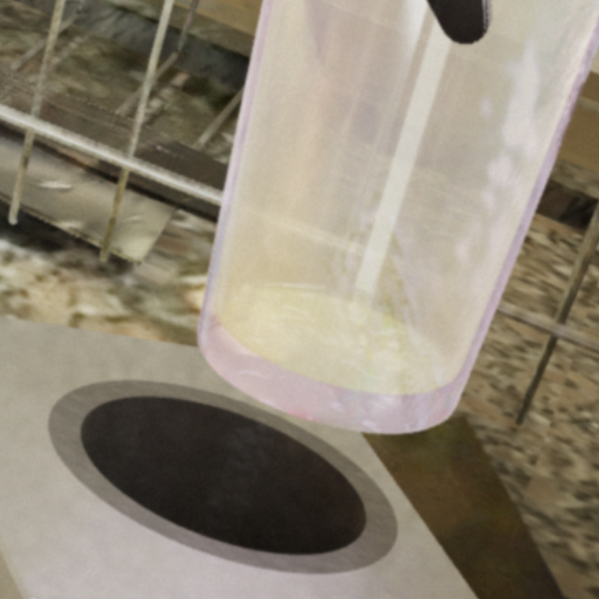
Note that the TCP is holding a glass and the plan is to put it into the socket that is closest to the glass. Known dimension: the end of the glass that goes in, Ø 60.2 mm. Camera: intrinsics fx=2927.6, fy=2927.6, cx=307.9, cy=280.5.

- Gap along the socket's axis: 25.1 mm
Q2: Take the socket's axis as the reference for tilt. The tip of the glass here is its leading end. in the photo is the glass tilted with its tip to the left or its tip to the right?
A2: right
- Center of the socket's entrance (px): [224, 472]
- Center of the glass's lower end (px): [324, 375]
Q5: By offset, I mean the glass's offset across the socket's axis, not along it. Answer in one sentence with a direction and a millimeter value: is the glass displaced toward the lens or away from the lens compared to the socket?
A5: It is displaced 7.4 mm away from the lens.
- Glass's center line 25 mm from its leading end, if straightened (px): [365, 268]
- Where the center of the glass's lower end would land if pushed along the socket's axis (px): [284, 479]
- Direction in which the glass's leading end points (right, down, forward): [-0.26, 0.90, 0.34]
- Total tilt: 4°
